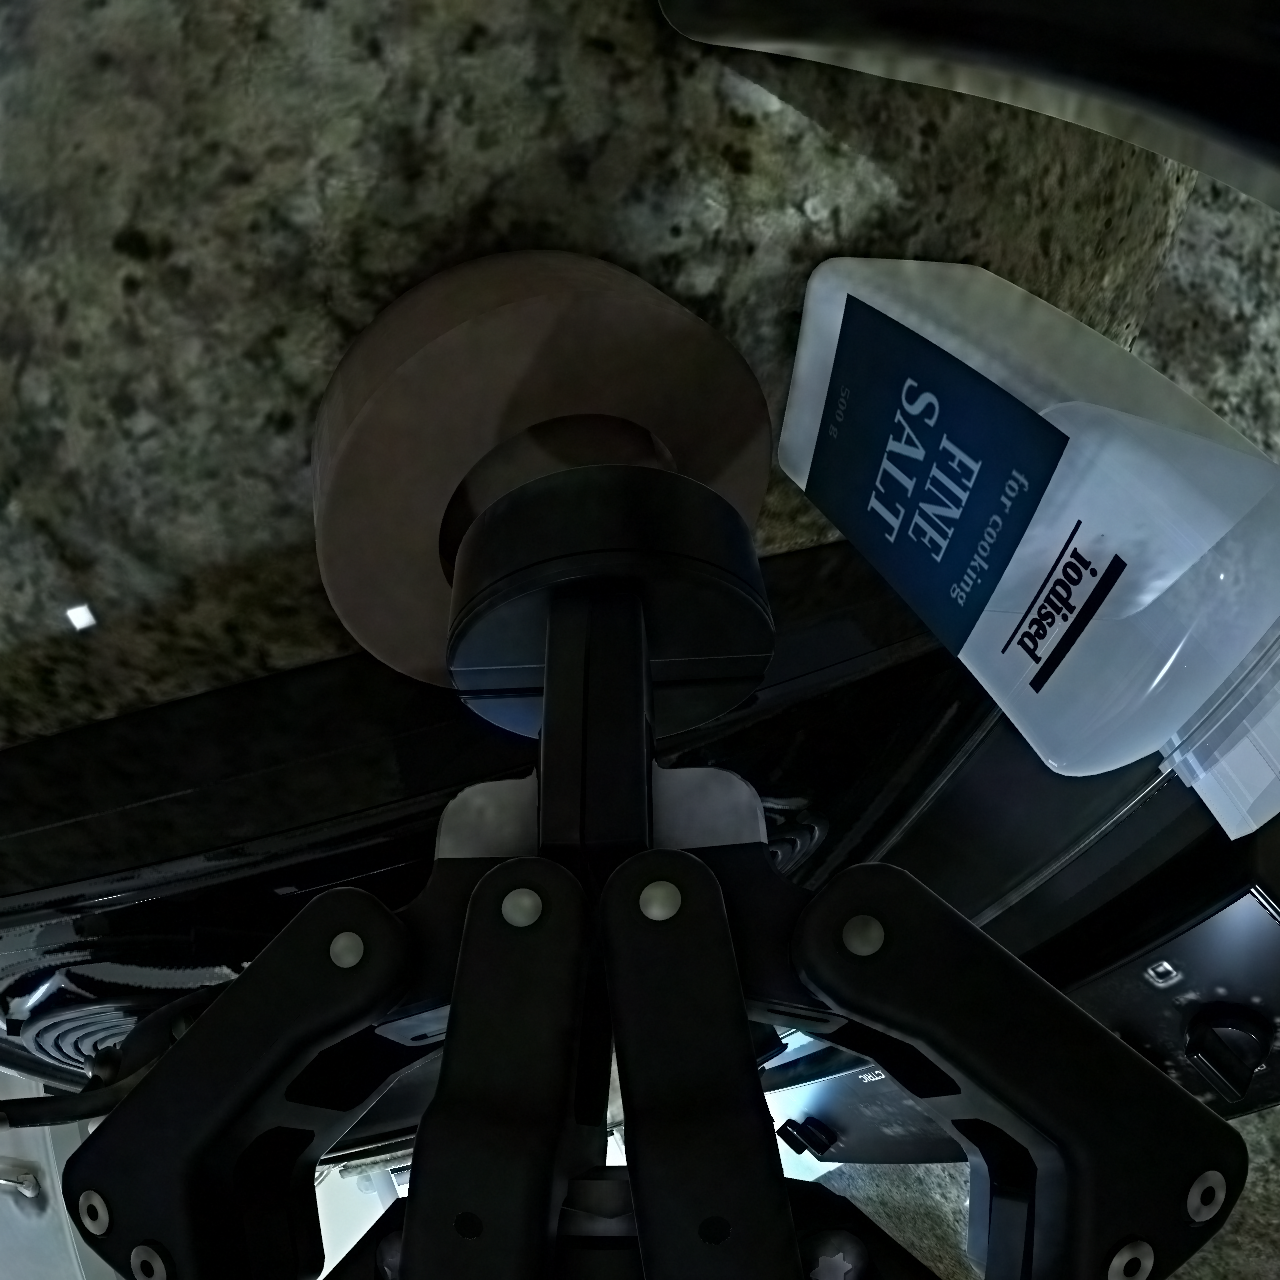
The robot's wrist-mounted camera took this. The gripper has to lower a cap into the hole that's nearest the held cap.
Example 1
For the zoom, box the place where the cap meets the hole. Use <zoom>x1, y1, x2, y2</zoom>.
<zoom>240, 300, 750, 810</zoom>
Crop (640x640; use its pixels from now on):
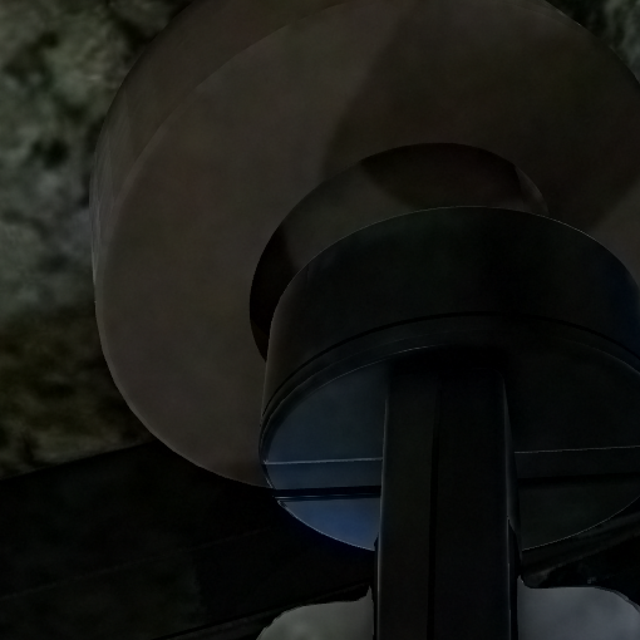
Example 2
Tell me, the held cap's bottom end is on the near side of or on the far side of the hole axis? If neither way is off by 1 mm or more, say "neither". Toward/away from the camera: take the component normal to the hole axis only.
Near side
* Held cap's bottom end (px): (459, 346)
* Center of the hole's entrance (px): (408, 288)
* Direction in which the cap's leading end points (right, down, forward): [-0.09, -0.83, 0.55]
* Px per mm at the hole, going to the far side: 4.3
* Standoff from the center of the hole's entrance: 24.2 mm
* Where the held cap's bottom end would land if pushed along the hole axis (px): (404, 254)
